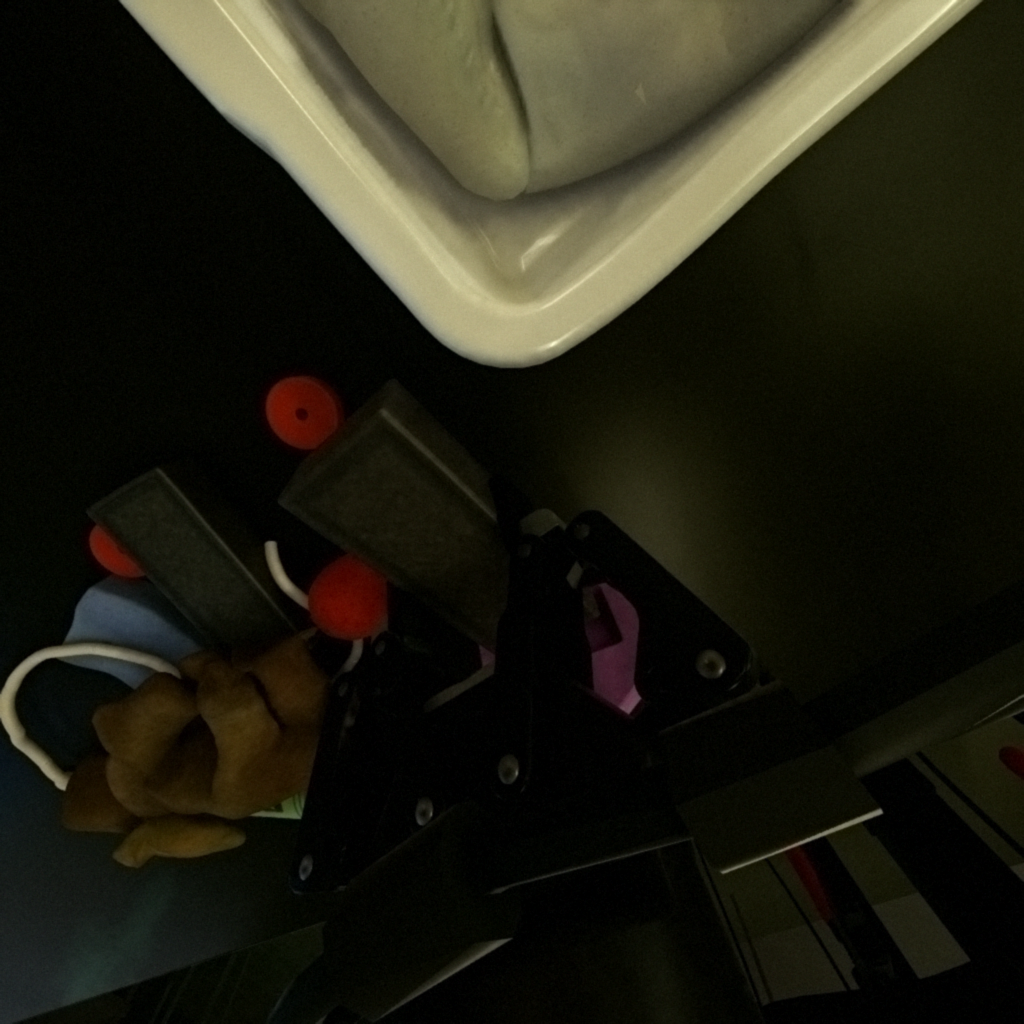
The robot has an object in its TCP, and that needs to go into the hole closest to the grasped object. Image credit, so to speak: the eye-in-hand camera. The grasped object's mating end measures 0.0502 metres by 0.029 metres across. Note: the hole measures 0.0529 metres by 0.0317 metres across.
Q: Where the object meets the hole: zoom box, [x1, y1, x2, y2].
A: [240, 380, 710, 850]
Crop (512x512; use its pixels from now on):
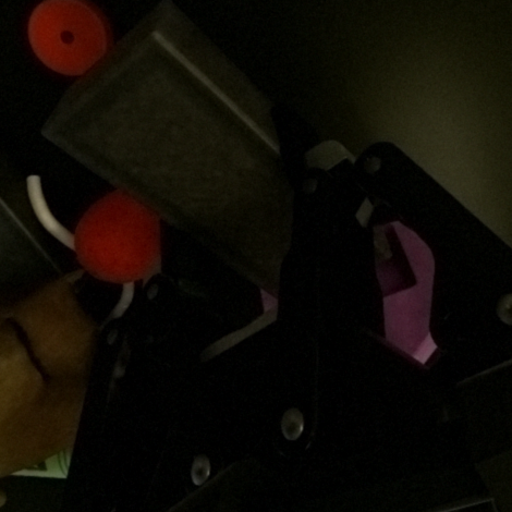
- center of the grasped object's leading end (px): (338, 260)
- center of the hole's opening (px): (348, 273)
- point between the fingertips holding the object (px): (235, 154)
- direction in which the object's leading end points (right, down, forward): [0.62, 0.61, 0.49]
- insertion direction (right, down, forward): [0.35, 0.58, 0.73]
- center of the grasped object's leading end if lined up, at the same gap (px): (343, 265)
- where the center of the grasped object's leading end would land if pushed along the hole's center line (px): (344, 269)
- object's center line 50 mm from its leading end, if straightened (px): (298, 205)
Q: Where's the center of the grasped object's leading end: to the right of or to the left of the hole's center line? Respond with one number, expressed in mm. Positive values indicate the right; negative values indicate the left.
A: -2.1
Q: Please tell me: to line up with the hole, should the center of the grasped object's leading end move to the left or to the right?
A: right
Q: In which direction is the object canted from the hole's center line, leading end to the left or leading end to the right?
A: right
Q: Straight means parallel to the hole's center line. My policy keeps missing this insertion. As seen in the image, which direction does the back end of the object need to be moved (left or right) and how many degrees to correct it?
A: Right, 18 degrees
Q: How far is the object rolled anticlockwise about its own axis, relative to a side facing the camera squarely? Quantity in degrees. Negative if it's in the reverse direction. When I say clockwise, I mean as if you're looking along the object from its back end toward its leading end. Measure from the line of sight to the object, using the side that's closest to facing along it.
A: -28
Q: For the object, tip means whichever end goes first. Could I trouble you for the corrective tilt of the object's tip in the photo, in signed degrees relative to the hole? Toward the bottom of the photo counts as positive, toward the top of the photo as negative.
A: -10°
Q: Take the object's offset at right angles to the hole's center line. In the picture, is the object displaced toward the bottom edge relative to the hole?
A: No
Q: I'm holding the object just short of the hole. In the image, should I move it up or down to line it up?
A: down
